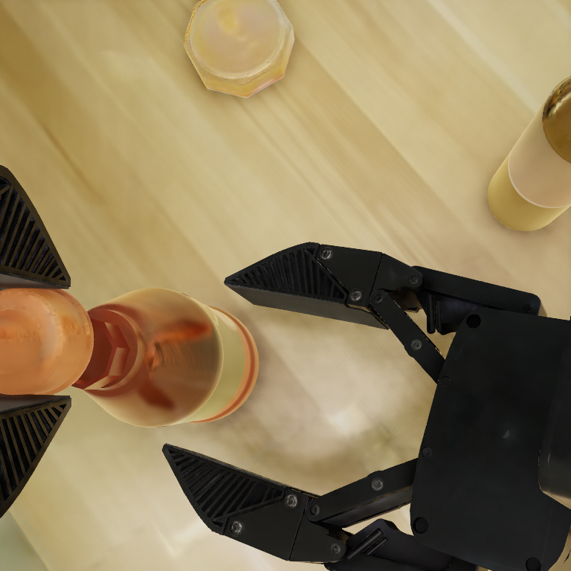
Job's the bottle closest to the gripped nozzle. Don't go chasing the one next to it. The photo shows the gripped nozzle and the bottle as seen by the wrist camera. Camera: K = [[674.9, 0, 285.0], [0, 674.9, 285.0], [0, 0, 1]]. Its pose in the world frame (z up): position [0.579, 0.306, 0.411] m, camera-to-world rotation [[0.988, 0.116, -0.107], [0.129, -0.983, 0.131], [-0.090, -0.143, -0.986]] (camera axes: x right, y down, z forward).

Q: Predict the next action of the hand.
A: Swing the gripped nozzle's back end 4° toward the top of the picture, pivoting on its leading end. Shift the gripped nozzle 1.9 mm toward the bottom of the picture. Then push it straight on.

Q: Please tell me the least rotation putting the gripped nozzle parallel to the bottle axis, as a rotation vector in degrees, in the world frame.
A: [-4, 1, 0]

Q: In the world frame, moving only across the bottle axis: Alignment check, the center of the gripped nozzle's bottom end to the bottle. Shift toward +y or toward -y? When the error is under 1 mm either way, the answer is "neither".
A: -y

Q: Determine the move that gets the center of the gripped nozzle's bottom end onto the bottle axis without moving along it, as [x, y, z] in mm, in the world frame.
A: [0.4, -1.9, 0.0]

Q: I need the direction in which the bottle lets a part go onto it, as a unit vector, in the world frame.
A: [0.00, 0.00, -1.00]

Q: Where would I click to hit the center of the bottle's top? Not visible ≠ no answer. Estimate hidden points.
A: (80, 351)

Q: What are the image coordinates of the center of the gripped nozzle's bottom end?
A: (41, 340)

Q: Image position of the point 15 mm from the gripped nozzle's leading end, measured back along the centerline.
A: (15, 340)

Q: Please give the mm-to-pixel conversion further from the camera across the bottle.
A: 2.9

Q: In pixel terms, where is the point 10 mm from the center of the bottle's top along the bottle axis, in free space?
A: (68, 350)

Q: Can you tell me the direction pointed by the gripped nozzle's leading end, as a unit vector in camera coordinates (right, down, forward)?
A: [0.12, 0.07, 0.99]

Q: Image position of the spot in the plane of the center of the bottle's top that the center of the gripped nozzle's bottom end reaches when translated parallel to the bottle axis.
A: (80, 346)

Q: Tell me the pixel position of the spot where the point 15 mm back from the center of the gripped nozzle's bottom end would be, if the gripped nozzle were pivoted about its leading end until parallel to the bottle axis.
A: (17, 337)
